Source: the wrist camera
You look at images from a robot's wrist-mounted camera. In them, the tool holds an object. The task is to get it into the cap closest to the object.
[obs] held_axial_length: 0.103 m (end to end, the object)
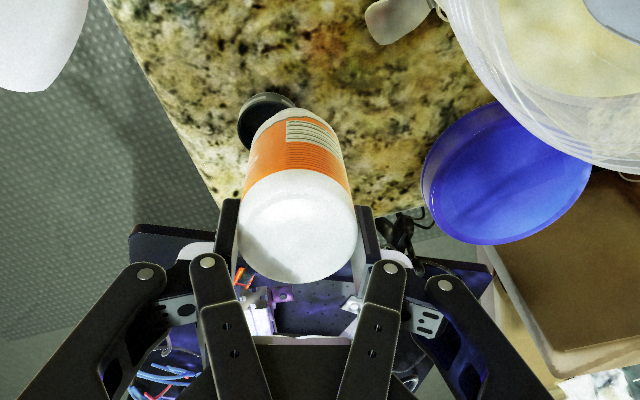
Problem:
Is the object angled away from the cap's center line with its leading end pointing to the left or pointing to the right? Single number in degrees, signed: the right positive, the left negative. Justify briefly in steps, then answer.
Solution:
Leading end at (295, 136)
50 mm back along its center line: (296, 176)
If it were straight, that would be at (297, 184)
The difference has a component of 1.6 px to the left
At about 1.94 px/mm, that's 1.6 / 1.94 = 0.8 mm
Its rear end leans asin(0.8 / 50) = 1° that way, so its leading end points to the right
Answer: +1

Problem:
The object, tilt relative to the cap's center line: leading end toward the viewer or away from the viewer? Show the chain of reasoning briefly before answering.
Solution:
If it were straight, the object would be seen about 29° from end-on
It's seen about 24° from end-on
Its rear end leans 29 - 24 = 5° toward the viewer, so its leading end points away from the viewer
Answer: away
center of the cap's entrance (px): (269, 130)
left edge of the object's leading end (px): (265, 136)
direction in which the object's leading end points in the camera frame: [-0.06, -0.54, 0.84]
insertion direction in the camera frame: [-0.07, -0.61, 0.79]
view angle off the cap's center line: 28°
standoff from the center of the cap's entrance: 8.4 mm
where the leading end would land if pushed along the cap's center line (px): (295, 130)
